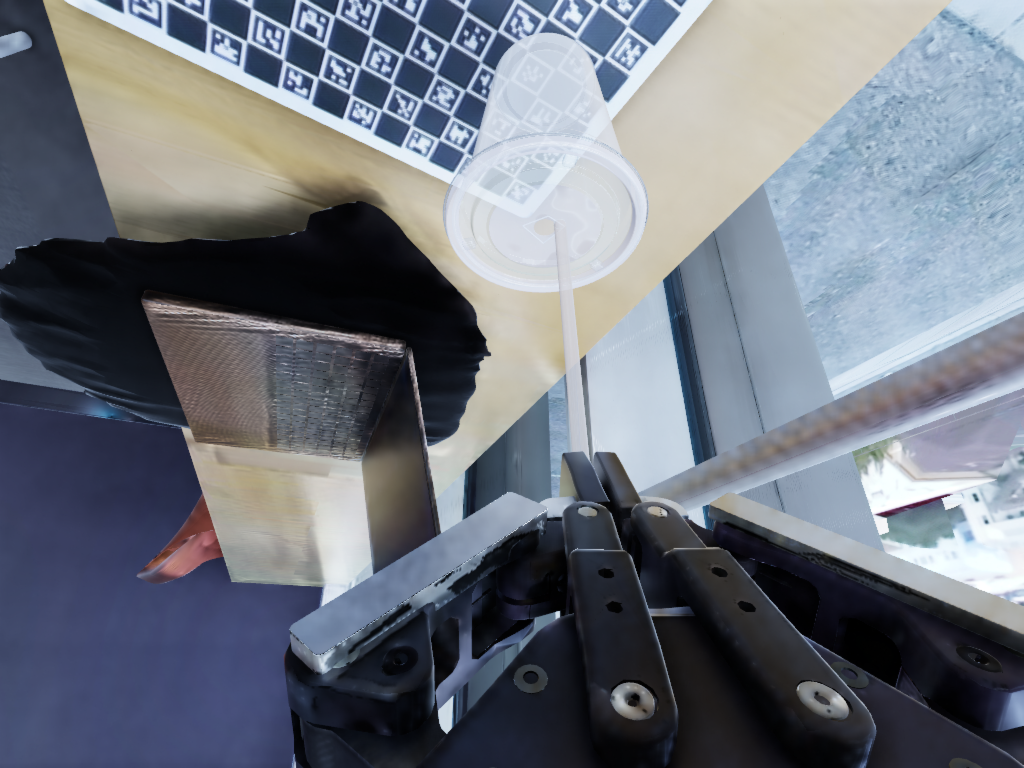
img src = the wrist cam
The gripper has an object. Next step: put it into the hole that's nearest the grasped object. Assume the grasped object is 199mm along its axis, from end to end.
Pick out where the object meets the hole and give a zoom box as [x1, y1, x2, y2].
[510, 180, 620, 290]
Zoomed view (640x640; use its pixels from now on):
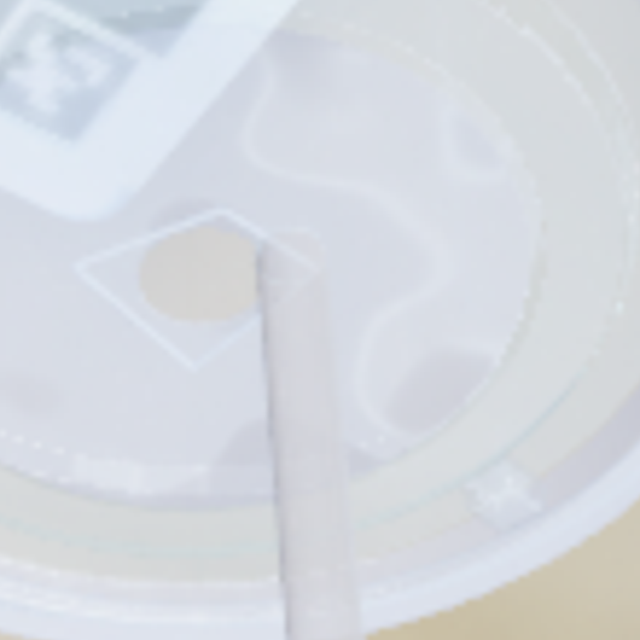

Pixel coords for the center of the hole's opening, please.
(189, 291)

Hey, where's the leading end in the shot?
(290, 256)

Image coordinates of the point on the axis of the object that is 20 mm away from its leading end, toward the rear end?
(305, 419)

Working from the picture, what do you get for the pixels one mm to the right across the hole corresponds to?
11.6

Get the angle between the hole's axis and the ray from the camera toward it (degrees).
44

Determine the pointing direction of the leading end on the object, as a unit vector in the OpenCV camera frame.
[-0.01, -0.83, 0.56]

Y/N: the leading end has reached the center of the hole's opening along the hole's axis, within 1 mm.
No

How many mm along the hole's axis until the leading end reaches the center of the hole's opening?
4 mm

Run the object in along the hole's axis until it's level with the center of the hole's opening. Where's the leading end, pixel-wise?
(288, 224)

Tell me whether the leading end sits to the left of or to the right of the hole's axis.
Right

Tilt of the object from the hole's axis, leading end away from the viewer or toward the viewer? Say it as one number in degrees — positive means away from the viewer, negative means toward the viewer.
5

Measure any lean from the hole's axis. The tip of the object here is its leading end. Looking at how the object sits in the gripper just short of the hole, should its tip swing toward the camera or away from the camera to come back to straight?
Its tip should swing 5° toward the camera.

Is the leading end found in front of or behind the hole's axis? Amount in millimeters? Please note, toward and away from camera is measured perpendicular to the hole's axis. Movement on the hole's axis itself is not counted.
7 mm in front
